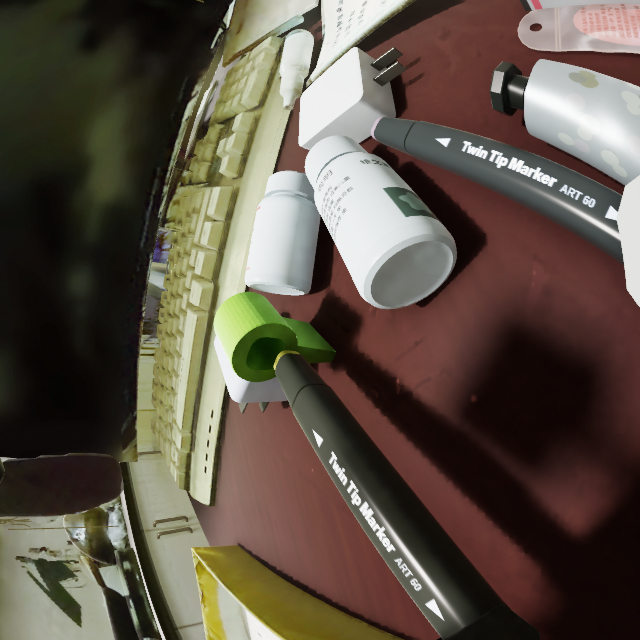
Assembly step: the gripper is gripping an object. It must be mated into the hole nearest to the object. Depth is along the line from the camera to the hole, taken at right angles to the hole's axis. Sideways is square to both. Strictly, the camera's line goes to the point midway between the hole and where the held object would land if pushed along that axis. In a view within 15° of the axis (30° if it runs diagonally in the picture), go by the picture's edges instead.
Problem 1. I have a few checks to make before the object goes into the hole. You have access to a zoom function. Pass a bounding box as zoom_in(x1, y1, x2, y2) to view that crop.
zoom_in(230, 330, 380, 480)
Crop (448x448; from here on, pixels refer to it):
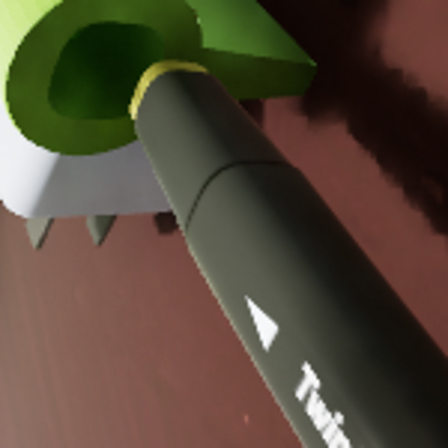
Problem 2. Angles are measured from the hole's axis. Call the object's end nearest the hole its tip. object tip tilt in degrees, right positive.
2
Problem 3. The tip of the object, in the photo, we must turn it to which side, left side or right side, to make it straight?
left
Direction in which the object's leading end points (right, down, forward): [-0.43, -0.46, 0.77]
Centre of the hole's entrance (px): (107, 72)
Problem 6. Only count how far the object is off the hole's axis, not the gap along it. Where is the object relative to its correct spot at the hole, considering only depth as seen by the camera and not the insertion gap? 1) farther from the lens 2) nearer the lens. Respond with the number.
1
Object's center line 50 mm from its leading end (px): (343, 355)
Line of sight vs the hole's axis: 42°
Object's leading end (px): (168, 92)
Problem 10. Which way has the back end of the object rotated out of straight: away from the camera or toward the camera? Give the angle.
Toward the camera, 4°
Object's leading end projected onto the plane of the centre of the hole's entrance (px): (165, 87)
